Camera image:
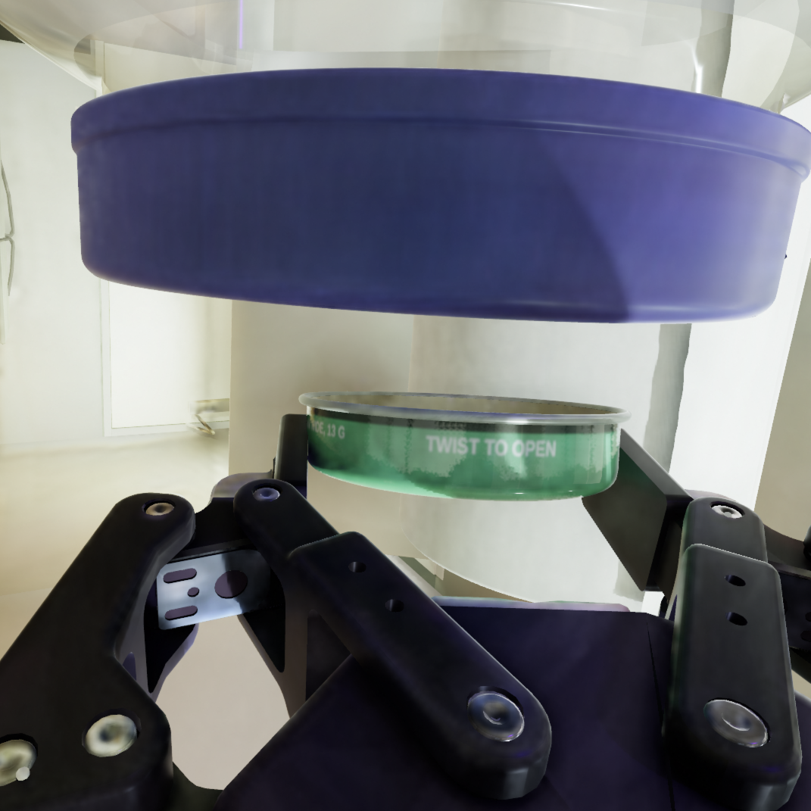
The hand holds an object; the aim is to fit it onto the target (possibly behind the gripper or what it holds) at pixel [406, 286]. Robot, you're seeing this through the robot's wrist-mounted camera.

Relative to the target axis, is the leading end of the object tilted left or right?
left
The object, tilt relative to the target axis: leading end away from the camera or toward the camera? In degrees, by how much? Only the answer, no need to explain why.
away, 10°
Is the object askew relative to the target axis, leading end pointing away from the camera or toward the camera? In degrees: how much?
away, 10°
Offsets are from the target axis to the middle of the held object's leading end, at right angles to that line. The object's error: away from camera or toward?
Away from the camera.
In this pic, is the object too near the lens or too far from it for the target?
Too far
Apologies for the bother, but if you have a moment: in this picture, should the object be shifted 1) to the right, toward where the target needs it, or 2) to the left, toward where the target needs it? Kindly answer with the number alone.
2
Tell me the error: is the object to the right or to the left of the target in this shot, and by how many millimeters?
To the right, 12.5 millimeters
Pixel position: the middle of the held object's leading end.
(456,400)
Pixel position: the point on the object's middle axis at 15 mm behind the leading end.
(453,463)
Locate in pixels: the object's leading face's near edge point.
(463,411)
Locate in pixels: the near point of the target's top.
(375,314)
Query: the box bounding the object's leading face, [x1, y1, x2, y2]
[298, 391, 631, 415]
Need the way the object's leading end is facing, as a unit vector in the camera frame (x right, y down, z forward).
[0.04, -1.00, -0.04]
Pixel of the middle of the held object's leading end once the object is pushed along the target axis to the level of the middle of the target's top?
(468,284)
